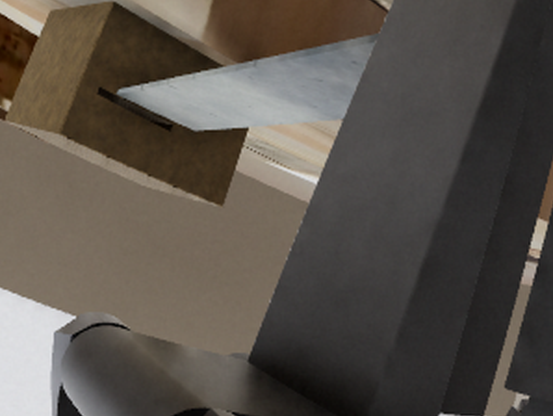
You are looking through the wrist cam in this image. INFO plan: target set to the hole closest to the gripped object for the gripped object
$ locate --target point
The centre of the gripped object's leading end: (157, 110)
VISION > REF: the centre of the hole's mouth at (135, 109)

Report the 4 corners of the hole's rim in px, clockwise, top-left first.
(99, 86), (173, 124), (170, 131), (96, 94)

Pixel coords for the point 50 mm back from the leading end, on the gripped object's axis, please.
(235, 100)

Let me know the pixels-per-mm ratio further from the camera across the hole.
2.8

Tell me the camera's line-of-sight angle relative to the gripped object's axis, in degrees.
23 deg

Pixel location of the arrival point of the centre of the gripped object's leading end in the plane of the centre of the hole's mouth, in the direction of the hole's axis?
(140, 109)

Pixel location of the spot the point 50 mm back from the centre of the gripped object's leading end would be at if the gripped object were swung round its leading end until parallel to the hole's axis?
(253, 120)

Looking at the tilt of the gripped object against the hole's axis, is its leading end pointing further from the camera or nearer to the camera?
Further

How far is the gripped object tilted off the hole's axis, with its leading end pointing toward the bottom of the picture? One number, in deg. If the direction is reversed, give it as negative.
5

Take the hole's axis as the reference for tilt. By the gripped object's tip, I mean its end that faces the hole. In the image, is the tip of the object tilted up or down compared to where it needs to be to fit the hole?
down
